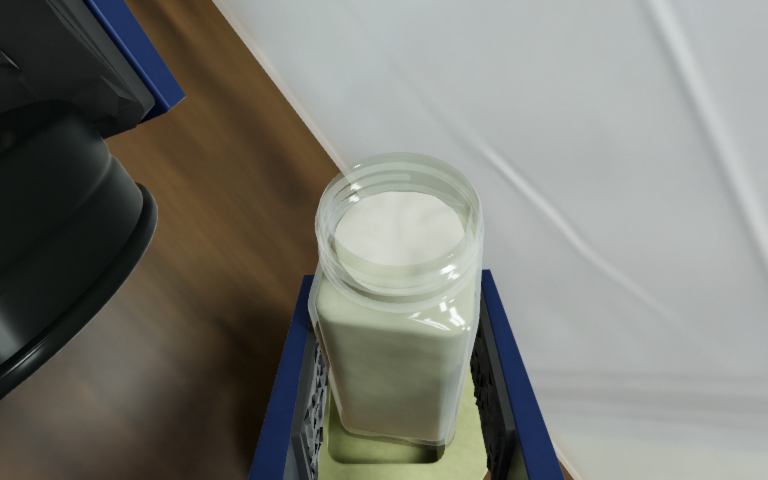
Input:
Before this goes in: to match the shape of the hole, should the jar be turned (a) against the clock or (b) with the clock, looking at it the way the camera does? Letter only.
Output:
a

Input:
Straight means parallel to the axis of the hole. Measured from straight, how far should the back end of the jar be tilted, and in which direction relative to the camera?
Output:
4°, away from the camera

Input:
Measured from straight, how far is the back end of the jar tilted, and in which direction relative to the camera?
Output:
4°, toward the camera

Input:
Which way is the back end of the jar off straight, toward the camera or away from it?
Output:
Toward the camera, by 4°.

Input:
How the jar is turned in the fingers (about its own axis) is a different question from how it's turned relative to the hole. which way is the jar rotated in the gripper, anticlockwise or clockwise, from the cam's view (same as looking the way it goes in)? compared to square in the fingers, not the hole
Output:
clockwise

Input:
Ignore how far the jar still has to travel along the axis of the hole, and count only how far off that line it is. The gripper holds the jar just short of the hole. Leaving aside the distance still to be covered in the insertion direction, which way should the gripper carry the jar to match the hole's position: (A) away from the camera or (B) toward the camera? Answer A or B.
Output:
B

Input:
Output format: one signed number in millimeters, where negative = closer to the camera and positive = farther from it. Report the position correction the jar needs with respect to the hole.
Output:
-5.6

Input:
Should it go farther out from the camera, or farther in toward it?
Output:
Farther in toward the camera, 5.6 mm.

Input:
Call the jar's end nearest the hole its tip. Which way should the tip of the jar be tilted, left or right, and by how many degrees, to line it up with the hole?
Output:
Left, 6 degrees

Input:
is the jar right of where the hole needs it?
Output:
yes

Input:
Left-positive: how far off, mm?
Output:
-4.8 mm

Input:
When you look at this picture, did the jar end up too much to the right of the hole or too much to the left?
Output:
right
